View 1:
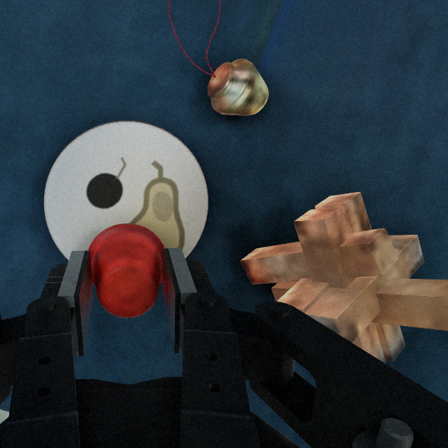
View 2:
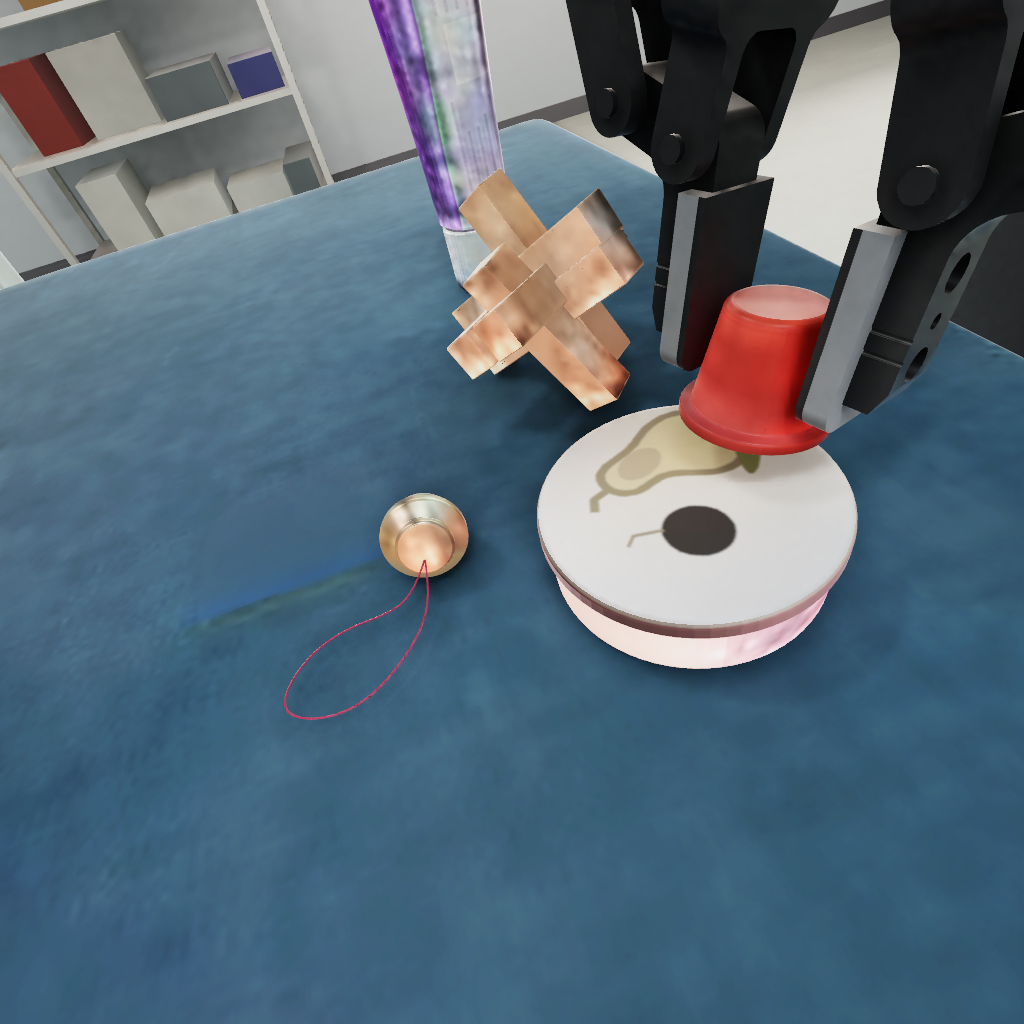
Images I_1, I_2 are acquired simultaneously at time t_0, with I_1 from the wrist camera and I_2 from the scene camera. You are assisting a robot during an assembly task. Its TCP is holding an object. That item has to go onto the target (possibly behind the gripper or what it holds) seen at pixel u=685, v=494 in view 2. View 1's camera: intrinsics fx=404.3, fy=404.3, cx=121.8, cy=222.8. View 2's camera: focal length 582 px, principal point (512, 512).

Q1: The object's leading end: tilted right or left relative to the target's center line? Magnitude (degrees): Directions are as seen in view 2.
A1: 6° left
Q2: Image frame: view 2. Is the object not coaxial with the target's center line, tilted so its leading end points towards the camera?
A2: Yes
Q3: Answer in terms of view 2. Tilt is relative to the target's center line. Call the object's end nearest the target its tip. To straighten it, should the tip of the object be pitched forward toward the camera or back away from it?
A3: The tip should be pitched back away from the camera.
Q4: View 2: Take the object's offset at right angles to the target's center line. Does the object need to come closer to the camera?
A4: Yes.
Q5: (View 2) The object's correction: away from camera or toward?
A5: Toward the camera.
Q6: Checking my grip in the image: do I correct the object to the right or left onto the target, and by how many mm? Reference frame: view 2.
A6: Left, 13 mm
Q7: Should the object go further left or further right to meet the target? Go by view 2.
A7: left
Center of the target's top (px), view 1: (126, 205)
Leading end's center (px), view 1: (126, 261)
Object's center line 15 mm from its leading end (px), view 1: (127, 278)
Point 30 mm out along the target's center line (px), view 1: (128, 216)
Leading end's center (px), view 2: (752, 413)
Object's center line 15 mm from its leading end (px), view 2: (767, 354)
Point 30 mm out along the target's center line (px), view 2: (688, 388)
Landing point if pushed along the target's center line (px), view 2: (748, 447)
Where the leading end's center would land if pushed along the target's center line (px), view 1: (126, 254)
